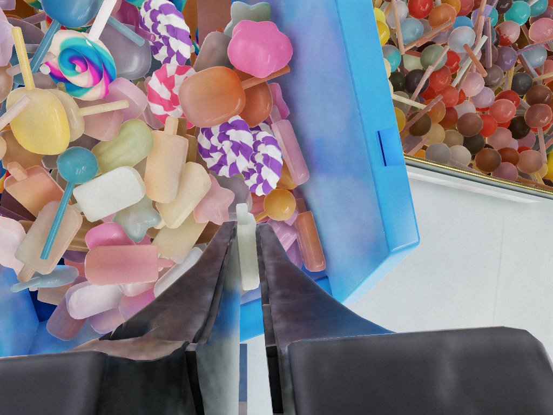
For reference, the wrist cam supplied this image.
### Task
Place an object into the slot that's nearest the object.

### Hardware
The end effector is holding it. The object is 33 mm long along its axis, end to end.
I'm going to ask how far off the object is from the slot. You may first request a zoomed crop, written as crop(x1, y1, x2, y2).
crop(0, 70, 340, 410)
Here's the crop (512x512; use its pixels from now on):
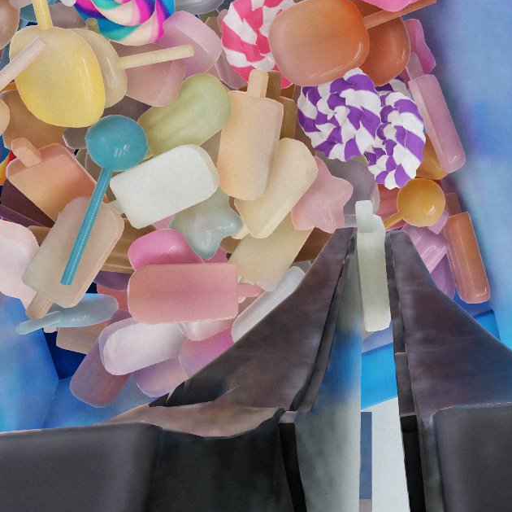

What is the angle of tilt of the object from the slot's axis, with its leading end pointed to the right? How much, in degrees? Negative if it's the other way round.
5

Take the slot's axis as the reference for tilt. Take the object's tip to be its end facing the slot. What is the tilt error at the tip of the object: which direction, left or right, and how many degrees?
Right, 5°

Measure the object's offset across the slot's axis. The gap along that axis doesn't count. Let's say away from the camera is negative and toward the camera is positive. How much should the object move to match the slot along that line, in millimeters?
-8 mm

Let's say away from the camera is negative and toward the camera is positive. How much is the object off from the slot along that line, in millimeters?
+8 mm

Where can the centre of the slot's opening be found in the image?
(350, 456)

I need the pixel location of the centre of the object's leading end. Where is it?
(378, 319)

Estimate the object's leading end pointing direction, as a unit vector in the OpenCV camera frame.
[0.04, 0.86, 0.51]

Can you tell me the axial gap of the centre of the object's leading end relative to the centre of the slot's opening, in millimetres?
60

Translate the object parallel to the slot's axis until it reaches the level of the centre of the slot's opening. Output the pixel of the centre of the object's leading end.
(375, 478)

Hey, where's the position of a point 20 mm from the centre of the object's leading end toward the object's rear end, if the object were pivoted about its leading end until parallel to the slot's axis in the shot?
(379, 251)

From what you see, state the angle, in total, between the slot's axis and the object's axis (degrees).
5
